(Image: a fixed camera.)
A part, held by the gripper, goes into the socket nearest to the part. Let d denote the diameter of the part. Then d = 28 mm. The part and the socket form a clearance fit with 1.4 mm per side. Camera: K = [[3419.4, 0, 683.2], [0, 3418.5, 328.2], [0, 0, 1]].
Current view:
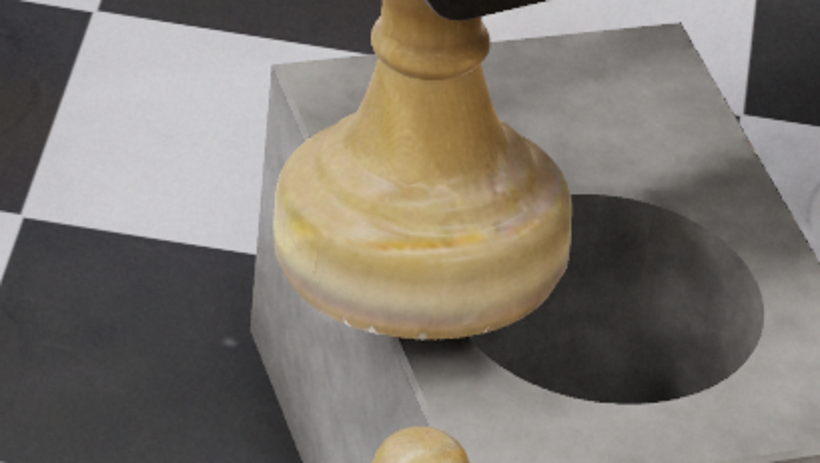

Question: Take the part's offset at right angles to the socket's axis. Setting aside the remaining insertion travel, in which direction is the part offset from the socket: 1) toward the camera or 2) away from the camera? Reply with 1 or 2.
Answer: 1

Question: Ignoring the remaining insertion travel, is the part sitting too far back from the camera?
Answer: No.

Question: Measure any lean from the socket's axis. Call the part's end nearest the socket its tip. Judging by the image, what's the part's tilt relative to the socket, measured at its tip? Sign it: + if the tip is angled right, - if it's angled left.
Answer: 3.8°

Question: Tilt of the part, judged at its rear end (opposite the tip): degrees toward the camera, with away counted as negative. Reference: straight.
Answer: -7.0°

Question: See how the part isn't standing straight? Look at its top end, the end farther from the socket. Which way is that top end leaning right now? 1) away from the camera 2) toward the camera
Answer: 1

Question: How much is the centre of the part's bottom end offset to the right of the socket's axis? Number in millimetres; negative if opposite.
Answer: -18.1

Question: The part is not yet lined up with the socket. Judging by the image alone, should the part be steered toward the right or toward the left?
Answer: Toward the right

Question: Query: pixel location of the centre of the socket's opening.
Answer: [607, 295]

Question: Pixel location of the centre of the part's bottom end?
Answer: [421, 263]

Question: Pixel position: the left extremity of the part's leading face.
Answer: [277, 250]

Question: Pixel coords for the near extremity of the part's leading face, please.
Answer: [404, 343]

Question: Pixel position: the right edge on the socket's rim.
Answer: [764, 318]

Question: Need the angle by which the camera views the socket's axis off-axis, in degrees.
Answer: 49.7

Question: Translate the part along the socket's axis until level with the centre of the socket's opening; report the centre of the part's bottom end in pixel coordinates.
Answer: [417, 292]

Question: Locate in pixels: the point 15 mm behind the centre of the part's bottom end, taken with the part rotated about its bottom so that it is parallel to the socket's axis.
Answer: [436, 139]
